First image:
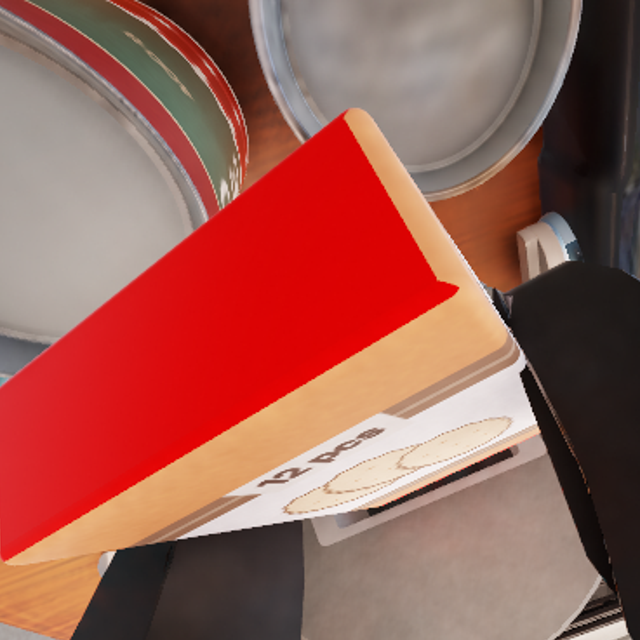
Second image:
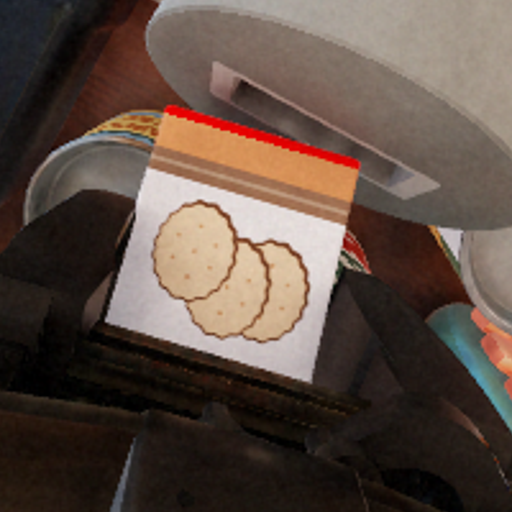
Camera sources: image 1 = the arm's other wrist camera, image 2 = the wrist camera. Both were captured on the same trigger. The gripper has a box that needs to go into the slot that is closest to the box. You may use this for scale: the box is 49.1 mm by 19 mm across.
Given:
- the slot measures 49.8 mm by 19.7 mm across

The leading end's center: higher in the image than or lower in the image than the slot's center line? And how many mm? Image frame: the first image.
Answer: higher, 5 mm

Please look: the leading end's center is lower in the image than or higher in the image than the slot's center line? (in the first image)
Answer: higher

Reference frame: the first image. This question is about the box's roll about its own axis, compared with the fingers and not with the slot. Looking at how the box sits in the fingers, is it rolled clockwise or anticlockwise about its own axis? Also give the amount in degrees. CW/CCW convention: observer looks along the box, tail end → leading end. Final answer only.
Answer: anticlockwise, 2 degrees

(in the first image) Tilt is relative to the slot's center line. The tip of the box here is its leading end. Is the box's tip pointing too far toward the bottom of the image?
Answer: No

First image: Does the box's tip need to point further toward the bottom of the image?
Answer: Yes

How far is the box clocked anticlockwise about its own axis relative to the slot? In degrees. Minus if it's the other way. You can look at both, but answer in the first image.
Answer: 0

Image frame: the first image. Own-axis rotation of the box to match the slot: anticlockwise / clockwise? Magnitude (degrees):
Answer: 0 degrees

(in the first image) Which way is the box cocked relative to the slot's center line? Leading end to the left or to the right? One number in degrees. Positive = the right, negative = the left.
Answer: +13

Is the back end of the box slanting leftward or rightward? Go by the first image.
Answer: It slants leftward.

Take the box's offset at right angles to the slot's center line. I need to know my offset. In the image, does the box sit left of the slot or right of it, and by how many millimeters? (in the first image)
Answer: Right of it, 11 mm

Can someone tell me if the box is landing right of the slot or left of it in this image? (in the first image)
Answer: It's landing right of it.

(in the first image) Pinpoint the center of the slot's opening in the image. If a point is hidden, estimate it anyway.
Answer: (411, 455)

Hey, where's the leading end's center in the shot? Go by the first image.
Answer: (449, 429)

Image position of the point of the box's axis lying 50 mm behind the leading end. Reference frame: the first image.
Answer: (317, 395)

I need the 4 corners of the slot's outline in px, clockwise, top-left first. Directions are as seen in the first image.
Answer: (312, 457), (486, 381), (520, 453), (335, 531)

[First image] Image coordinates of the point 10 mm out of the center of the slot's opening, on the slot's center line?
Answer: (402, 451)

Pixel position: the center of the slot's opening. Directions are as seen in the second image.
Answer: (315, 135)

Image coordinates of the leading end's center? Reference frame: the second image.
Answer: (260, 138)

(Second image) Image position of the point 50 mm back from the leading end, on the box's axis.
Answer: (206, 341)

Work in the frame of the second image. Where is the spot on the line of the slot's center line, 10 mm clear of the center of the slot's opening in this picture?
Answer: (298, 169)

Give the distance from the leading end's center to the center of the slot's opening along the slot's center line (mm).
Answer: 8 mm

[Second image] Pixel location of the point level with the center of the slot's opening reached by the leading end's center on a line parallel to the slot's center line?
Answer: (274, 113)

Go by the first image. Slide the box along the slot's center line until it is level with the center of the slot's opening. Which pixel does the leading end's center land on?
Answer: (453, 434)
